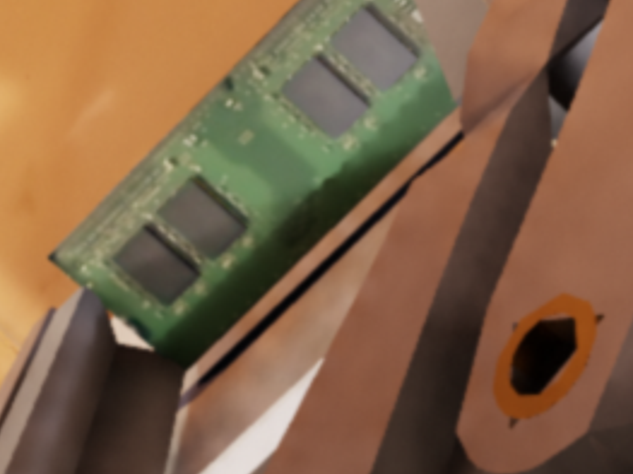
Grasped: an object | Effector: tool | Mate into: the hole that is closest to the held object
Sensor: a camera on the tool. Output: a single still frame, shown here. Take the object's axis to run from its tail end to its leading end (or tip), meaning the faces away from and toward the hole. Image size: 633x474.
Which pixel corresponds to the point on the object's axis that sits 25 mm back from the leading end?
(222,112)
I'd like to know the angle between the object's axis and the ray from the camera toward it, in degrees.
70 deg
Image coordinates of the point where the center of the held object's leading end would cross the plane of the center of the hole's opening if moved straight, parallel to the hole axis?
(362,239)
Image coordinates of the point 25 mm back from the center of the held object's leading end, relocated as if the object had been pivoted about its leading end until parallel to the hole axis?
(223,110)
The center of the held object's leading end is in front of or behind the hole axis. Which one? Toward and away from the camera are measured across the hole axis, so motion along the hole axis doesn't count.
in front
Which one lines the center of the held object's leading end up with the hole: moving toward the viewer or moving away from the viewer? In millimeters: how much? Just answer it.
away, 2 mm
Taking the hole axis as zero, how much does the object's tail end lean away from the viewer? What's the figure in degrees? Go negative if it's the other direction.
0
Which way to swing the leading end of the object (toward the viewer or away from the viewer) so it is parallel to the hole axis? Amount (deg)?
0 deg
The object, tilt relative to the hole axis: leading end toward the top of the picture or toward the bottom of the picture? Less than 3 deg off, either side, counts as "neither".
neither
